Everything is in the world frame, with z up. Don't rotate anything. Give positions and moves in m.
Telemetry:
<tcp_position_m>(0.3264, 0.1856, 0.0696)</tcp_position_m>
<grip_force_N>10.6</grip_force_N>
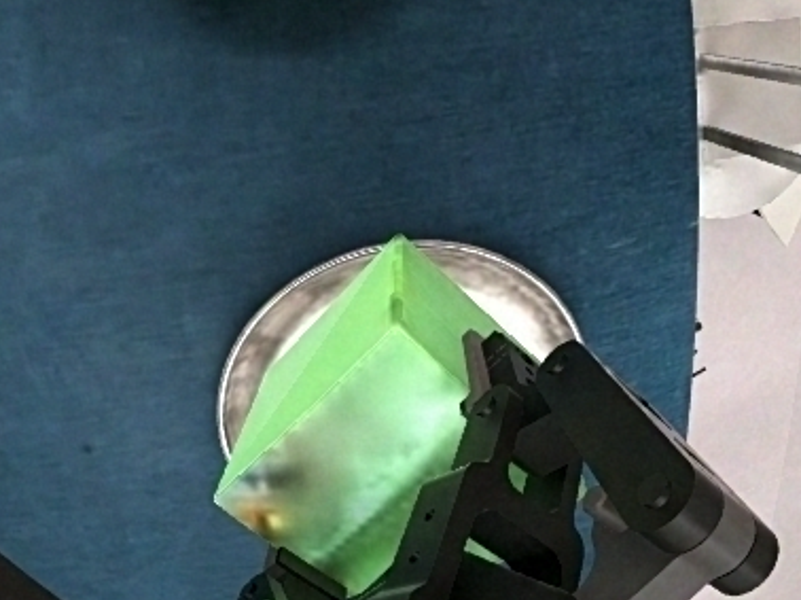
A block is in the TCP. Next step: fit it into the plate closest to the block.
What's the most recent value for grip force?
10.6 N
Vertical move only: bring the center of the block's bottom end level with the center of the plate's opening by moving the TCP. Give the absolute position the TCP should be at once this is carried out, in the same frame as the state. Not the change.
(0.3264, 0.1856, 0.0533)
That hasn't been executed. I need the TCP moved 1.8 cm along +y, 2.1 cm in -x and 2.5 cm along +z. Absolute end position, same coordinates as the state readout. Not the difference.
(0.3054, 0.2036, 0.0946)
